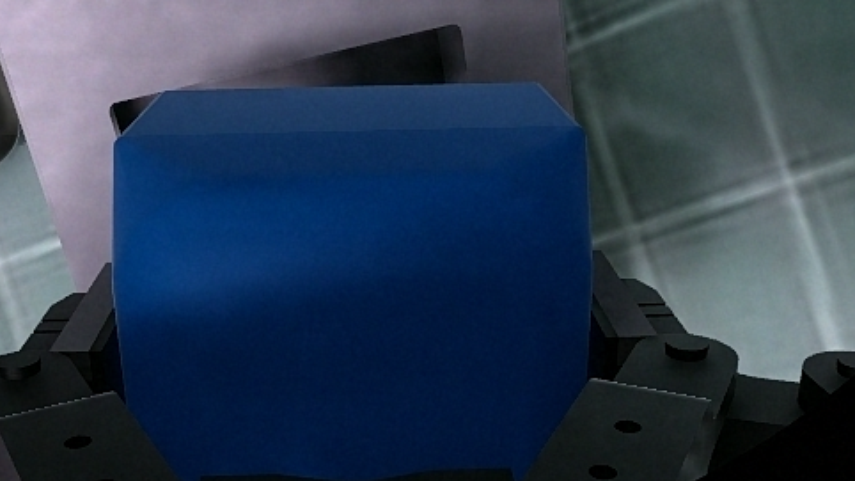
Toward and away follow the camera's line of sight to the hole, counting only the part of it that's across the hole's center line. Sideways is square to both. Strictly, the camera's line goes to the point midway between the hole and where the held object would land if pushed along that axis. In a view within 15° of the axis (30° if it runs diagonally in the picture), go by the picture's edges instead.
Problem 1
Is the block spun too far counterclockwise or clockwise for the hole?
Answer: Clockwise
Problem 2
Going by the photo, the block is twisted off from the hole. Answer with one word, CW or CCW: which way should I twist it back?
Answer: CCW
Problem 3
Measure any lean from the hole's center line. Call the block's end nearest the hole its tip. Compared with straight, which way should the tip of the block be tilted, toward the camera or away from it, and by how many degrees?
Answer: Toward the camera, 7°
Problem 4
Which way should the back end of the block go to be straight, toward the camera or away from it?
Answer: Away from the camera, by 7°.
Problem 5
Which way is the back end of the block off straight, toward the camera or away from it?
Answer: Toward the camera, by 7°.
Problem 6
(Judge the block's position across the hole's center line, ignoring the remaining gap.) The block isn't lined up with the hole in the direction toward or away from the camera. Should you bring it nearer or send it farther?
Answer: Farther
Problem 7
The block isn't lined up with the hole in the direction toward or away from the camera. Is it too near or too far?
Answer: Too near
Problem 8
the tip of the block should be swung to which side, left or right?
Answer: left
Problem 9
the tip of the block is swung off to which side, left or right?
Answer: right
